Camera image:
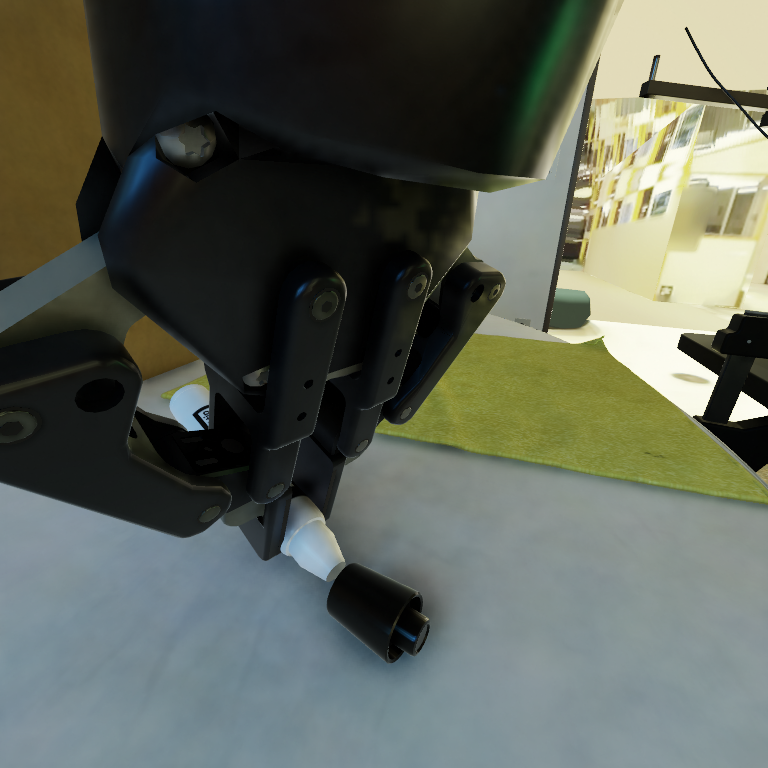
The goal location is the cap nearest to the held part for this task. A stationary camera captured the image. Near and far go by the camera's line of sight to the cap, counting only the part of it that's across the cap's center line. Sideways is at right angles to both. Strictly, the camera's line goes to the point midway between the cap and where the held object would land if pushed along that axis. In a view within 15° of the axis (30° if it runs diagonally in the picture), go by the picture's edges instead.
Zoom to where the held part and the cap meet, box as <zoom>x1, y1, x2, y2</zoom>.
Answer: <zoom>240, 490, 390, 640</zoom>
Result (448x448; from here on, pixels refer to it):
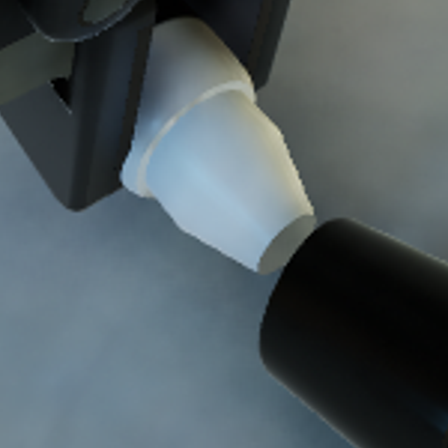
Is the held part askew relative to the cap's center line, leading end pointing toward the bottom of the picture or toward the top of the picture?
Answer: down
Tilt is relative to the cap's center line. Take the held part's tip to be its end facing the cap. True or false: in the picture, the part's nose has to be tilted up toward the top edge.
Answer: True
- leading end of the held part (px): [286, 244]
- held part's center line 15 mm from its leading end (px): [204, 147]
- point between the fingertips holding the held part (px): [127, 84]
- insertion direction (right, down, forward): [0.82, 0.23, -0.52]
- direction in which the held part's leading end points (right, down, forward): [0.69, 0.49, -0.54]
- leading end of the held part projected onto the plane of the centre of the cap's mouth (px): [326, 268]
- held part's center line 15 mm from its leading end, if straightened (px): [187, 182]
